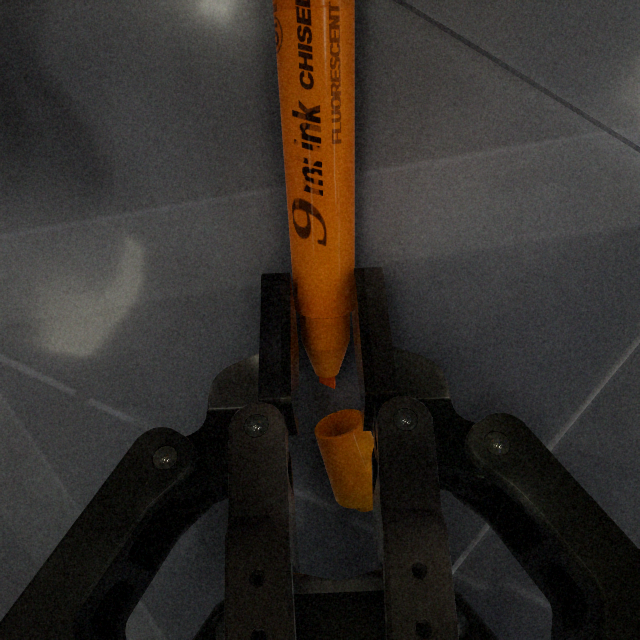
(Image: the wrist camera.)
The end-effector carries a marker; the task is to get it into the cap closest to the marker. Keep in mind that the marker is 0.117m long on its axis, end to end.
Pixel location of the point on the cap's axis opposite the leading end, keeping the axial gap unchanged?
(327, 390)
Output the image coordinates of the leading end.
(329, 387)
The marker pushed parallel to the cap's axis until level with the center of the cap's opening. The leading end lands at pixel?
(341, 419)
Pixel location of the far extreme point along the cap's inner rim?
(335, 413)
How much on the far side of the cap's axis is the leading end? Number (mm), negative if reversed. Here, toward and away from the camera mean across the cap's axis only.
+1.6
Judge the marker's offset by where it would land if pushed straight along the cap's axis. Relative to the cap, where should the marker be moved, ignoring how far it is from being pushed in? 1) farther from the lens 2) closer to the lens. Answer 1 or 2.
2
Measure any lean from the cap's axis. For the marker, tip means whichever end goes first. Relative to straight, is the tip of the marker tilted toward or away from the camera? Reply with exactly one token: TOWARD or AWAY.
AWAY
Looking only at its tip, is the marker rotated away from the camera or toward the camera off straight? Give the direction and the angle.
Away from the camera, 8°
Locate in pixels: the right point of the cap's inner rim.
(360, 415)
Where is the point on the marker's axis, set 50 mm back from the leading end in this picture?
(323, 222)
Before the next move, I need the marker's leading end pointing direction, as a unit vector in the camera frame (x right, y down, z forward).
[0.04, 0.91, 0.41]
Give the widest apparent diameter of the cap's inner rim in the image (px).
45 px
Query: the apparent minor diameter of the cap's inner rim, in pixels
22 px
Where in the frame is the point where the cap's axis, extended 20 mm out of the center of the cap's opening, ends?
(318, 365)
